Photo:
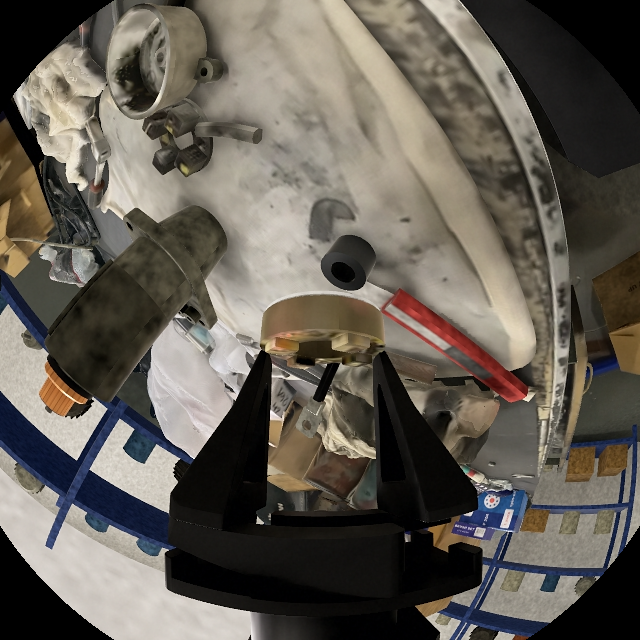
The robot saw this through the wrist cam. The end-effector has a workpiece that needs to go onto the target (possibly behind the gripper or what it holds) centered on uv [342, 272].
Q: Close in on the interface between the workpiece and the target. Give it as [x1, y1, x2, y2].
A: [110, 150, 460, 500]
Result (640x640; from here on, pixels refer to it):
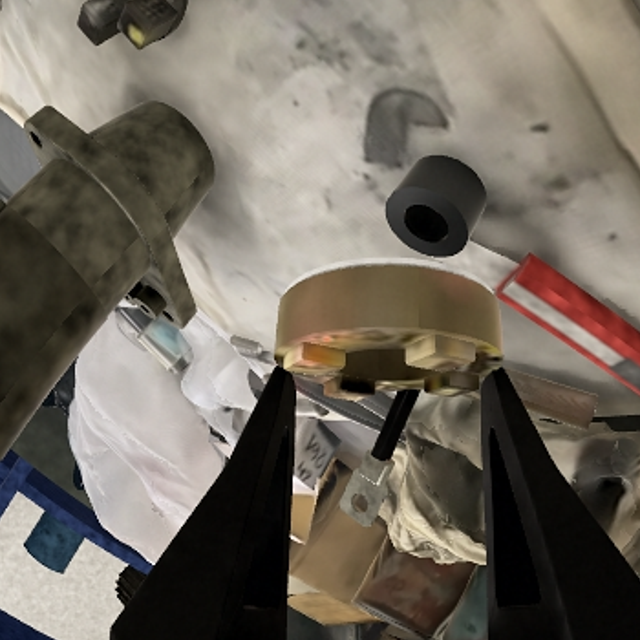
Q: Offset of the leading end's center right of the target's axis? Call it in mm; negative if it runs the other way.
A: +3
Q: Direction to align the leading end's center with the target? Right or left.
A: Left
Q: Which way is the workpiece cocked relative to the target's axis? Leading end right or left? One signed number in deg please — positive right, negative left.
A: -28
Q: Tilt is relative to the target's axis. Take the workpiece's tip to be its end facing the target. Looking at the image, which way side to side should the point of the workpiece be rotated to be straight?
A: Right
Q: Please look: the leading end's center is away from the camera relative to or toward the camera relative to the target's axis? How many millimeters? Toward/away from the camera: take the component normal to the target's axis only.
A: Toward, 1 mm
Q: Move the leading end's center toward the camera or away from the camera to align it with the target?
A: Away
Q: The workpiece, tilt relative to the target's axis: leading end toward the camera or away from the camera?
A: Toward
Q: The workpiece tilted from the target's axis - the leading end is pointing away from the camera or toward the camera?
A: Toward
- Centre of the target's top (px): (425,224)
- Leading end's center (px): (389,307)
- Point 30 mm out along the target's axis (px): (378,299)
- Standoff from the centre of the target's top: 31 mm
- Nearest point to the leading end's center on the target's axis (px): (376,302)
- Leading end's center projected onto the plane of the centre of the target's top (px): (437,227)
